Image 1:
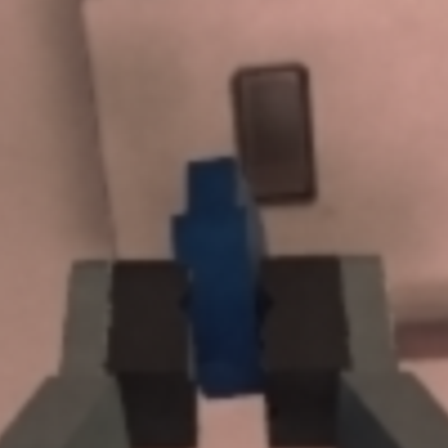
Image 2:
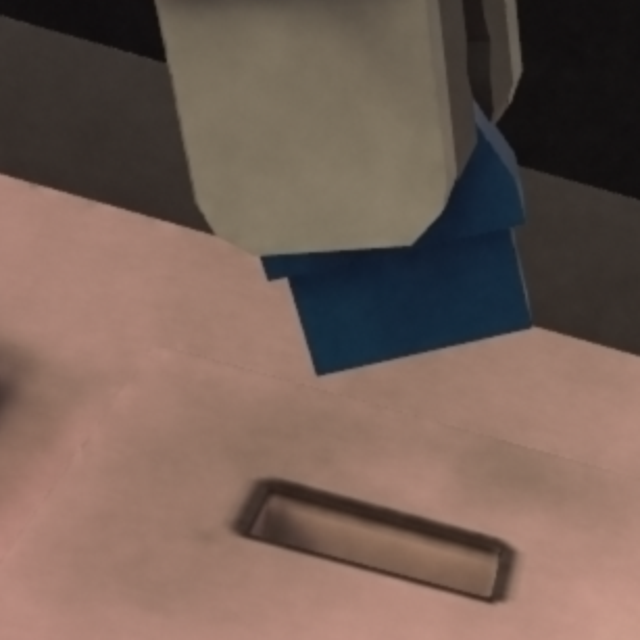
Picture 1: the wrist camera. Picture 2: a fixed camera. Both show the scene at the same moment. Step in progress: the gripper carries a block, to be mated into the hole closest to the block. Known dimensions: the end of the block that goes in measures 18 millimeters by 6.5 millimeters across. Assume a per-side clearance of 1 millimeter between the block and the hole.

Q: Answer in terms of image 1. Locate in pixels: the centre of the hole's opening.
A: (275, 137)
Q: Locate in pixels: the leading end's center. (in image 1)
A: (227, 196)
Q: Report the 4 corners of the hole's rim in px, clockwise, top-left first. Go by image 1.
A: (239, 76), (301, 70), (309, 196), (251, 201)
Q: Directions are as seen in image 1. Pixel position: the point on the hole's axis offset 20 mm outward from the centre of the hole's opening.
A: (285, 209)
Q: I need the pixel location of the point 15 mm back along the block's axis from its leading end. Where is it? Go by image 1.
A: (230, 298)
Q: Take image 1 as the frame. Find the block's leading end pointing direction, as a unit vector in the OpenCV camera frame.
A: [0.02, -0.75, 0.66]
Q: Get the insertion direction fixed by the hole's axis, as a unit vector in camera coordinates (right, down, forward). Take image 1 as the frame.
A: [0.03, -0.38, 0.92]
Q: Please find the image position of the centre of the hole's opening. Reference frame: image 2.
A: (378, 540)
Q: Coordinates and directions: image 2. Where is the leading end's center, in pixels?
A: (424, 340)
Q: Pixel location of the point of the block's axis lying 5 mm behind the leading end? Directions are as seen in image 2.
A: (409, 281)
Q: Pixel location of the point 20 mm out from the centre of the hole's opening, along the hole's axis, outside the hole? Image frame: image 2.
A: (430, 316)
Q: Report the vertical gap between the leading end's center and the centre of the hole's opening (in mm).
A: 15
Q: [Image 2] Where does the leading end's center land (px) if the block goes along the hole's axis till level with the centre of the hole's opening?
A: (388, 499)
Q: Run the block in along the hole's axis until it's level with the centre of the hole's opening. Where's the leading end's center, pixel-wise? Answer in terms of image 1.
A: (224, 144)
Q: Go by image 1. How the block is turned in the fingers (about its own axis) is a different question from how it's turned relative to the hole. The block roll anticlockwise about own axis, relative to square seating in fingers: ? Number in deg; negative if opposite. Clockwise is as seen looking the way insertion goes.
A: 12
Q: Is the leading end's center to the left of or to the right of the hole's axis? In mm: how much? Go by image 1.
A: 7 mm left
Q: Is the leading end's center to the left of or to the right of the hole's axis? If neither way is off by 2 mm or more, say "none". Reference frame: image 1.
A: left
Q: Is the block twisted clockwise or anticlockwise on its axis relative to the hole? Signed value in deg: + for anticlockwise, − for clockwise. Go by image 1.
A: 10
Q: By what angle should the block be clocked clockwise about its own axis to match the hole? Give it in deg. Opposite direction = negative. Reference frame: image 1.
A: 10
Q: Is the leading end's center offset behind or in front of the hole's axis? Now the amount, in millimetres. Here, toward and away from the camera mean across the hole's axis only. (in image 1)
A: 0 mm
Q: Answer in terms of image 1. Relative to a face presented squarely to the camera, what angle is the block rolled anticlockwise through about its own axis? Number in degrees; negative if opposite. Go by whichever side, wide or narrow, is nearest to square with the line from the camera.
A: 13
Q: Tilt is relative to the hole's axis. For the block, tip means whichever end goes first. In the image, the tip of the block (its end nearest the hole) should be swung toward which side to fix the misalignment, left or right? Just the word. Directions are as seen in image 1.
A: left
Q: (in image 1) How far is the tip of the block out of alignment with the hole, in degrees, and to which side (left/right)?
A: 2 degrees, right
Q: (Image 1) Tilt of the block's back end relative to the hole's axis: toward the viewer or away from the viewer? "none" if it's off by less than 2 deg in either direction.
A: away
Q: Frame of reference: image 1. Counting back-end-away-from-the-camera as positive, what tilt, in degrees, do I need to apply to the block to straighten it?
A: -27 degrees
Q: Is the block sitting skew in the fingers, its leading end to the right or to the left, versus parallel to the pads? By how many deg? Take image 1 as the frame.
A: 0 deg
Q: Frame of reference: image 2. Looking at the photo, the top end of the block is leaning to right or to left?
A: left
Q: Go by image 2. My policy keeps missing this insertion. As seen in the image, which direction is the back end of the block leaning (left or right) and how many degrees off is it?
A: Left, 26 degrees
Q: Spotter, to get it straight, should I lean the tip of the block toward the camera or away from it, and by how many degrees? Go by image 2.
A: Away from the camera, 4°
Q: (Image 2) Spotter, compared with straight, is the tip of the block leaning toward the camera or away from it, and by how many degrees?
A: Toward the camera, 4°
